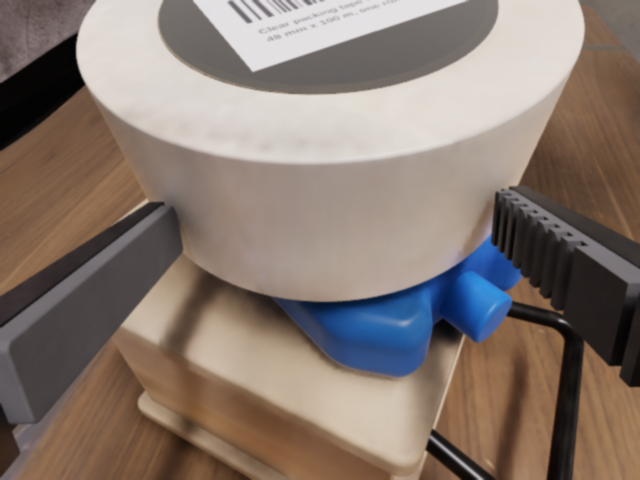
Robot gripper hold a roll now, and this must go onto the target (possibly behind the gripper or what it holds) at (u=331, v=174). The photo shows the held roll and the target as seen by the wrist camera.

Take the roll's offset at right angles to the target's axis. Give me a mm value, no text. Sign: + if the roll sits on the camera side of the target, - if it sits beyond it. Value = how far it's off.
6
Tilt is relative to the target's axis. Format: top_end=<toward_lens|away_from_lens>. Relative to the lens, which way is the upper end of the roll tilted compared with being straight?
top_end=toward_lens
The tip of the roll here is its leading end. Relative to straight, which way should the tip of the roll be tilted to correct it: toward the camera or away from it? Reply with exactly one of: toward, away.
toward
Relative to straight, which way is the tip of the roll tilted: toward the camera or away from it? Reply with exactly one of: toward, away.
away
